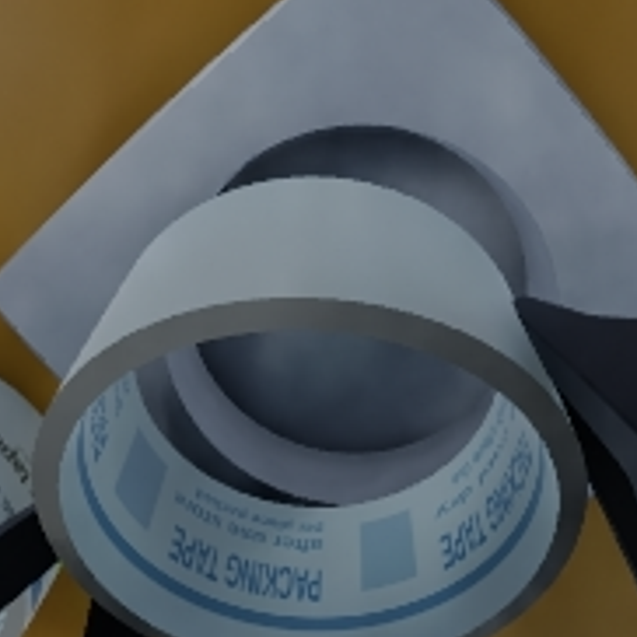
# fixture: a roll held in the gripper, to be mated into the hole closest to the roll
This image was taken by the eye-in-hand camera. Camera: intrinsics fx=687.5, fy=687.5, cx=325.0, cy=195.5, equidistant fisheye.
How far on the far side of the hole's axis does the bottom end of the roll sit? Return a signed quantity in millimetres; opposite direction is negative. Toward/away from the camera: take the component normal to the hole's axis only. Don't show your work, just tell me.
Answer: 5.5
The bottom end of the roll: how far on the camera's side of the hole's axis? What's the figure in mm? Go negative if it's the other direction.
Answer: -5.5
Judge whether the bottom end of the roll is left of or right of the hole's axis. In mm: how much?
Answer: Left, 10.5 mm
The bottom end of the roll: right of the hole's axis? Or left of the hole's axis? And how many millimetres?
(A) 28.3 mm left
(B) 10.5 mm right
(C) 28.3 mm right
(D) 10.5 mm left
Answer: D
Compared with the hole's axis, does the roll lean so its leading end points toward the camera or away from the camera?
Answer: Toward
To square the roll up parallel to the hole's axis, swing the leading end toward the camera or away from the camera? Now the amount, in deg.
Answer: Away, 13°
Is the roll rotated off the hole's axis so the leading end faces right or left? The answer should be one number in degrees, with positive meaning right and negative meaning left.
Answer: 1
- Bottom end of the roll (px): x=315, y=377
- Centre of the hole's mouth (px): x=363, y=330
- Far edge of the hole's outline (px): x=369, y=504
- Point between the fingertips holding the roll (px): x=312, y=414
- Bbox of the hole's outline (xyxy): [161, 124, 558, 504]
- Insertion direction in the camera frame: [0.00, -0.11, 0.99]
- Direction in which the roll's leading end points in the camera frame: [0.02, -0.34, 0.94]
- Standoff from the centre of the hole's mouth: 12.1 mm
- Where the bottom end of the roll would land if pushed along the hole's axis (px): x=316, y=357
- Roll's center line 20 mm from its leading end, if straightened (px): x=313, y=418
